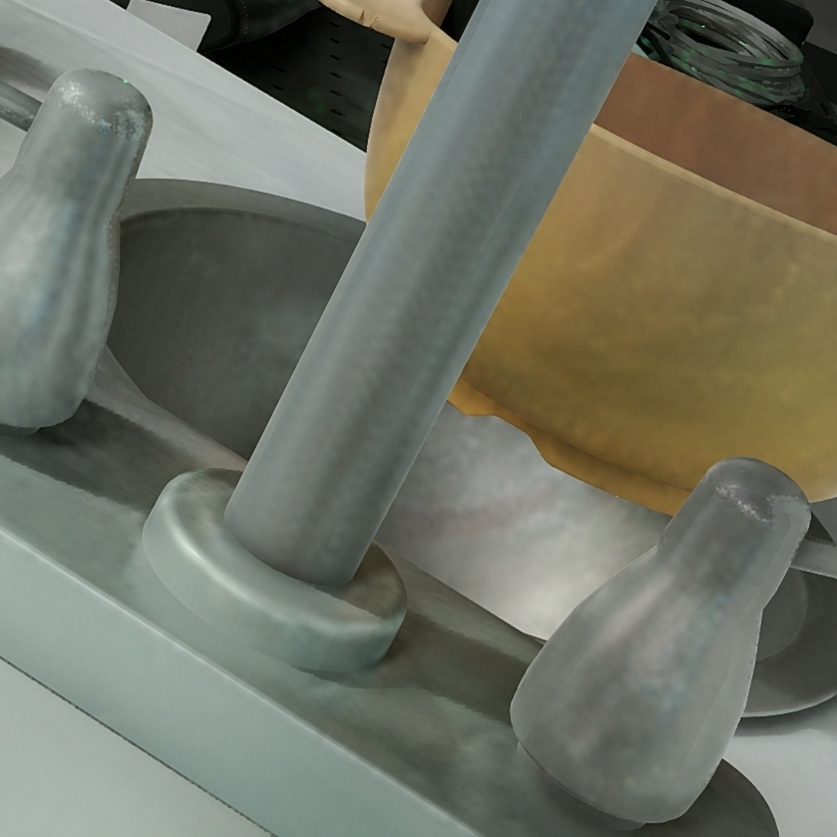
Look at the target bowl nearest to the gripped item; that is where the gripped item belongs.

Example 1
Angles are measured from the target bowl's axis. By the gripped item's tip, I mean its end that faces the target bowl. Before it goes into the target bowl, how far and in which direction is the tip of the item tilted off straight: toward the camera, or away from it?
6.0° toward the camera
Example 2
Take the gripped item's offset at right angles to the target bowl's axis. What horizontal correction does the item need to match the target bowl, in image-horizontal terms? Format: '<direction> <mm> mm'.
left 21.2 mm
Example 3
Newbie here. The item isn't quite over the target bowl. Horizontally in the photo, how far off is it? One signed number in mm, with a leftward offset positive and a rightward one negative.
-21.2 mm
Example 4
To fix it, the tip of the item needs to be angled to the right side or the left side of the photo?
It needs to be angled to the left side.
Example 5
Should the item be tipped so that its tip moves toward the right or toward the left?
Its tip should move toward the left.
